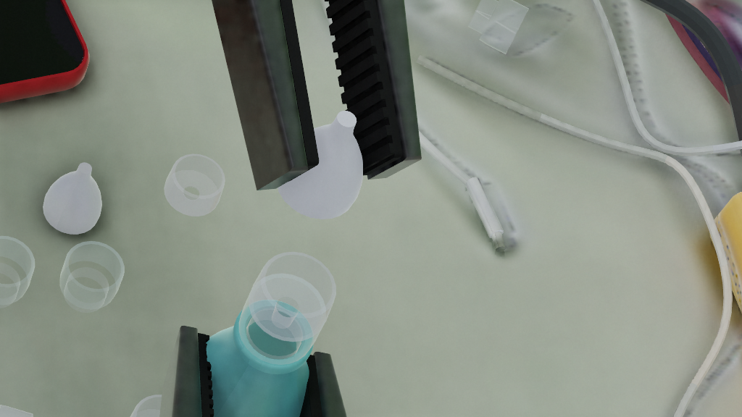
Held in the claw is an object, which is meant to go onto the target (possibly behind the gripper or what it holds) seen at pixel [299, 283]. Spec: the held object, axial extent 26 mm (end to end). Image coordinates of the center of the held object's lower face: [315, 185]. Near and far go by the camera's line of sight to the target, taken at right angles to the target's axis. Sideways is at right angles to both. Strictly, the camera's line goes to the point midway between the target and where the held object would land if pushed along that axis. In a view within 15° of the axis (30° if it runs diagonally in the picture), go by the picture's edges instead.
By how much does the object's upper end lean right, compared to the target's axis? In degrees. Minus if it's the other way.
-0.6
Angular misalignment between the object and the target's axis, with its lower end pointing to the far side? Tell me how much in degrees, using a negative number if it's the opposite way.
0.0
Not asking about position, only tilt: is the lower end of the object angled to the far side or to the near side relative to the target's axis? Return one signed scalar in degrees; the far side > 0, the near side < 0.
0.0
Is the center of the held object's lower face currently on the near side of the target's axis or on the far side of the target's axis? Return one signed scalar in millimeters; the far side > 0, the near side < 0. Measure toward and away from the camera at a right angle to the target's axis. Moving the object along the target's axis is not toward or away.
+4
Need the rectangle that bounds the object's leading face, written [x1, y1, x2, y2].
[275, 150, 356, 220]
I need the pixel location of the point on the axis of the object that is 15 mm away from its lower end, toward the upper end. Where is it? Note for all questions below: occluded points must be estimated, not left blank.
[333, 147]
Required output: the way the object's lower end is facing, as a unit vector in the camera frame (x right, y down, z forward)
[-0.28, 0.56, 0.78]
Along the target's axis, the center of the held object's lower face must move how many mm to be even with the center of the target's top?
33 mm
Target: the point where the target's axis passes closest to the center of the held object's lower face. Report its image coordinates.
[336, 209]
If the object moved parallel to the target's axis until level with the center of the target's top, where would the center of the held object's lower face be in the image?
[279, 260]
